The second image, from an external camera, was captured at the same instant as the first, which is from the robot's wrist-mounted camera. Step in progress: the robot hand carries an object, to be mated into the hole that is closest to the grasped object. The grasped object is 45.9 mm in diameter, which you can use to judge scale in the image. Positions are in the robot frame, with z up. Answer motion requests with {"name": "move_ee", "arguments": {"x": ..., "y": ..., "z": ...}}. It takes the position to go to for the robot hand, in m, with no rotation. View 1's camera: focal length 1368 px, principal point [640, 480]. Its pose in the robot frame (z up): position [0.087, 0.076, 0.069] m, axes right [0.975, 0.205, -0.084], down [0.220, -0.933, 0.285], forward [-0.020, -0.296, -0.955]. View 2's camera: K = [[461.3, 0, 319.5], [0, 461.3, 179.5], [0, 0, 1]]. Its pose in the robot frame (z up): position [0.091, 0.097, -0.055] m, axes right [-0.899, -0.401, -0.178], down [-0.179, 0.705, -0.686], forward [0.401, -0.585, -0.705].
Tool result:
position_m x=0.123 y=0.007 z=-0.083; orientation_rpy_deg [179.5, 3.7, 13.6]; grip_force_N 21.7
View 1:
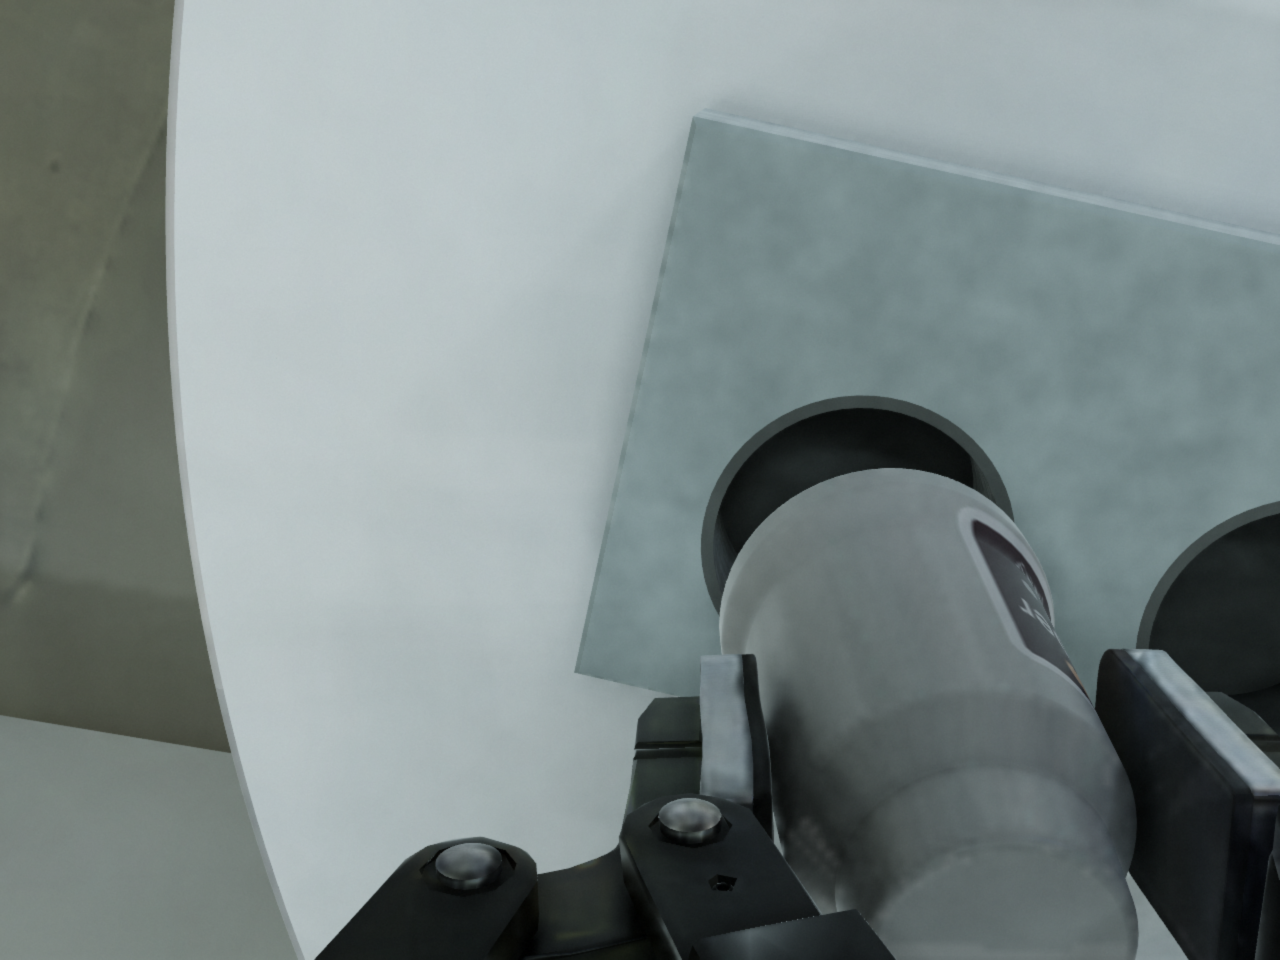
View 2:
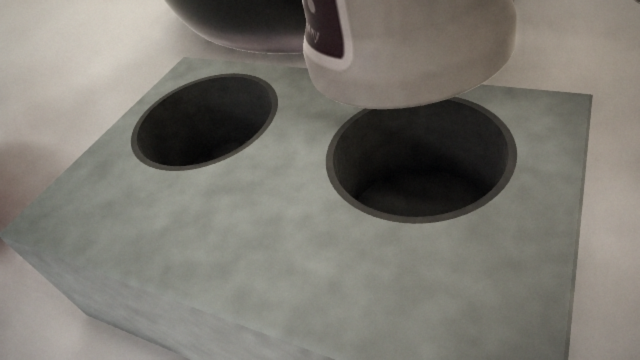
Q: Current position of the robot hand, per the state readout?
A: x=0.123 y=0.007 z=-0.083
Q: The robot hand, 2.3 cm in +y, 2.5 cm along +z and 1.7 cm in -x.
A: {"name": "move_ee", "arguments": {"x": 0.106, "y": 0.030, "z": -0.058}}
